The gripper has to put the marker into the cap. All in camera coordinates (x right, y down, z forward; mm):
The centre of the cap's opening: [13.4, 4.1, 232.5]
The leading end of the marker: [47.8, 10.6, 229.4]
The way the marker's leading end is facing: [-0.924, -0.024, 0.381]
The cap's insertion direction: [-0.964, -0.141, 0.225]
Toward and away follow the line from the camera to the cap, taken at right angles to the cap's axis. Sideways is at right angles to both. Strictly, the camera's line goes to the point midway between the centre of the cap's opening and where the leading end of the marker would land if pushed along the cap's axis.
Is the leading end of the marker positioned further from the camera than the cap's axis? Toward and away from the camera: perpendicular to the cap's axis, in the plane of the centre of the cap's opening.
yes

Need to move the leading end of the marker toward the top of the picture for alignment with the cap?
yes

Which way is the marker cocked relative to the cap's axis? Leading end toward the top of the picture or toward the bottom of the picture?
down

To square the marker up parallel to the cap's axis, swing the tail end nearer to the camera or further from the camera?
further
